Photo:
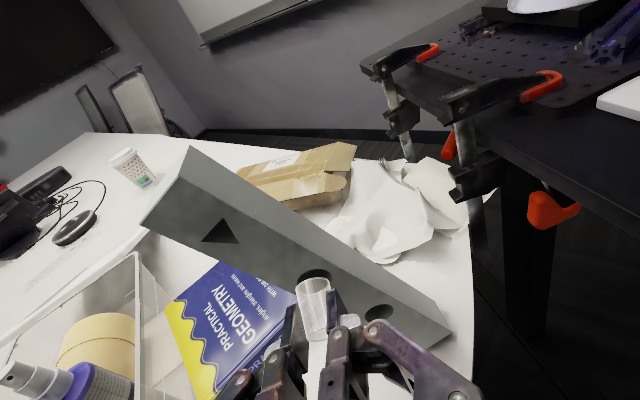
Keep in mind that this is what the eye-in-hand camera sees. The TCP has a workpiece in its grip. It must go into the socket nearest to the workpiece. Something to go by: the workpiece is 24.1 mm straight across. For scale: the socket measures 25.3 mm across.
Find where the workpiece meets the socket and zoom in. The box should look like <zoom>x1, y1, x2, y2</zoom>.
<zoom>250, 250, 370, 370</zoom>
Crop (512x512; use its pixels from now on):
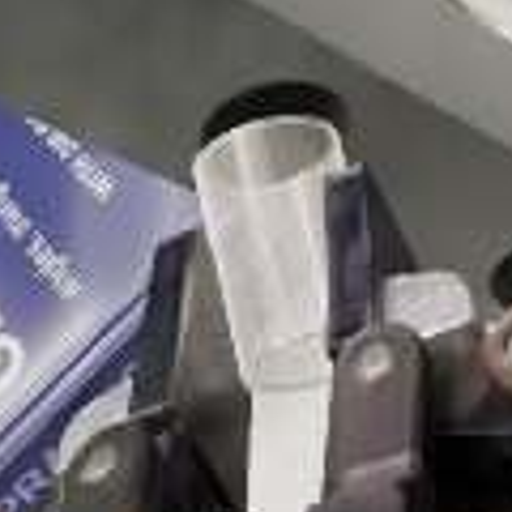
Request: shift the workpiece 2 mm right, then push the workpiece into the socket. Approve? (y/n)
No. Swing the workpiece's tail end 12.2 degrees closer to the camera, pivoting on its leading end. Then make that move, and guide it straight in.
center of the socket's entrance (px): (276, 134)
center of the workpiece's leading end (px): (266, 154)
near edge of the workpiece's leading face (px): (259, 119)
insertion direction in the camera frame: [-0.19, -0.57, 0.80]
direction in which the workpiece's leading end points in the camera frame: [-0.23, -0.72, 0.66]
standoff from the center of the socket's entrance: 3 mm
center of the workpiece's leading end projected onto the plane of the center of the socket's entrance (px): (263, 137)
